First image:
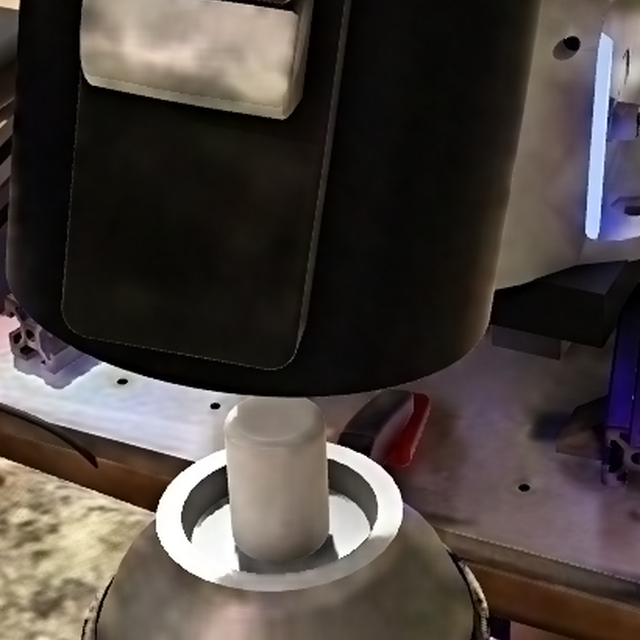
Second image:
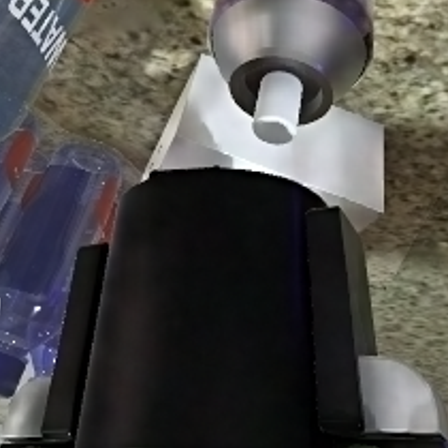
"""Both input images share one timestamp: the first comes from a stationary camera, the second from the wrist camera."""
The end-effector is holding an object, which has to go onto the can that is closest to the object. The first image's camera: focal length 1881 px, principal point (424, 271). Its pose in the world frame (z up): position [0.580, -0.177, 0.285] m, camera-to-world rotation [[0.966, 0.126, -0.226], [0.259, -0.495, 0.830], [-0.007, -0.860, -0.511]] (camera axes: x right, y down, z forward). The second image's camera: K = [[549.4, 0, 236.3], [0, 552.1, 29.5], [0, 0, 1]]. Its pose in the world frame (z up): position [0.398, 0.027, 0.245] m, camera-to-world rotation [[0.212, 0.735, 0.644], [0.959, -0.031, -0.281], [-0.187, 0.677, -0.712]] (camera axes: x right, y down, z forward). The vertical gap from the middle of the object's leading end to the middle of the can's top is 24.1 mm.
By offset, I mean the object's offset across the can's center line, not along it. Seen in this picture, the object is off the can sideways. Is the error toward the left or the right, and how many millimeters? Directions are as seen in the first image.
Toward the left, 1.6 mm
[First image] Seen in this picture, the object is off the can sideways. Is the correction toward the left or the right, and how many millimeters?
Toward the right, 1.6 mm
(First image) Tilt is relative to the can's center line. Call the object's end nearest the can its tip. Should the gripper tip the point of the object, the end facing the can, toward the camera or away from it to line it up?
Away from it
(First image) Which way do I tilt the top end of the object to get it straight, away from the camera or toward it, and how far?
Toward the camera, 5 degrees
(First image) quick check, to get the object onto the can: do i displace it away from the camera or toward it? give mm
away from the camera, 9.3 mm
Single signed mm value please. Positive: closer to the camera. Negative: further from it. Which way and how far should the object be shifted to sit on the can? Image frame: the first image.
-9.3
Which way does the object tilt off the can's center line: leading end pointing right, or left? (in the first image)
left
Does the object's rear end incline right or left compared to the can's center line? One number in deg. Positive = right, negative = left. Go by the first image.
9
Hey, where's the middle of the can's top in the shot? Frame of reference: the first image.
(274, 416)
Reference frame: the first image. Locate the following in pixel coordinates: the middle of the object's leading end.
(251, 281)
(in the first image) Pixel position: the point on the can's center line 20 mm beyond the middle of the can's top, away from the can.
(265, 269)
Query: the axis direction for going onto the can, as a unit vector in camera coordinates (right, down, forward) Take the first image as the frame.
[0.01, 0.86, 0.51]
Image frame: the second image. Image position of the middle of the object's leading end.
(223, 218)
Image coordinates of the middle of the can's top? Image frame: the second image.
(273, 133)
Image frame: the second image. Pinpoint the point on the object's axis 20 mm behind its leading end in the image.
(219, 307)
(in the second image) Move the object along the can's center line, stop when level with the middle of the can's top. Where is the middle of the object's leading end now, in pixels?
(241, 136)
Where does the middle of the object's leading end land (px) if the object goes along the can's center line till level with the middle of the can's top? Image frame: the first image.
(263, 464)
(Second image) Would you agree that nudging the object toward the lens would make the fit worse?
No
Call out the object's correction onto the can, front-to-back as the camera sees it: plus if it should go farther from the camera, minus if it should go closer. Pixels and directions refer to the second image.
-4.6 mm
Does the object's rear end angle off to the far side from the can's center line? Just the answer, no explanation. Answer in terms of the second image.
yes
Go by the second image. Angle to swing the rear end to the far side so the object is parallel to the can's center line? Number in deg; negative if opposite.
-4
